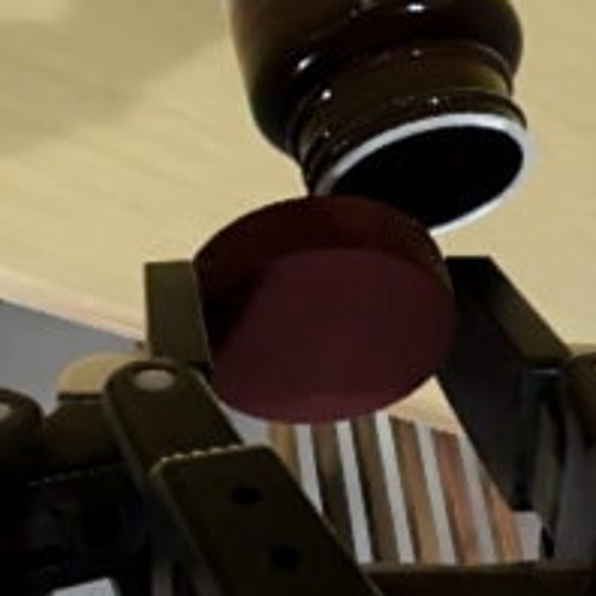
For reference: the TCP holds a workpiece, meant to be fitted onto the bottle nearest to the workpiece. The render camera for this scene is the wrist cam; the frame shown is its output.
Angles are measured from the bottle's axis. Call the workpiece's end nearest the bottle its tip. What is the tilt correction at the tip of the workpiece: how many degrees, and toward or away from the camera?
17° toward the camera
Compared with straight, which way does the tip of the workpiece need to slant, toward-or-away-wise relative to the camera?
Toward the camera
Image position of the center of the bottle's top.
(423, 185)
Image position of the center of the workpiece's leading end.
(311, 292)
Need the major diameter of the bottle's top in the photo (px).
229 px
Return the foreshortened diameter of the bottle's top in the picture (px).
110 px
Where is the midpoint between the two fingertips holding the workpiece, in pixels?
(310, 313)
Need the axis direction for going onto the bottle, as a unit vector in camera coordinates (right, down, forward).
[-0.14, -0.82, 0.55]
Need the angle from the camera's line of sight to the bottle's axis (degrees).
60°
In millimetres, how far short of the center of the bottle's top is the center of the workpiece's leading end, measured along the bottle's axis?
13.1 mm
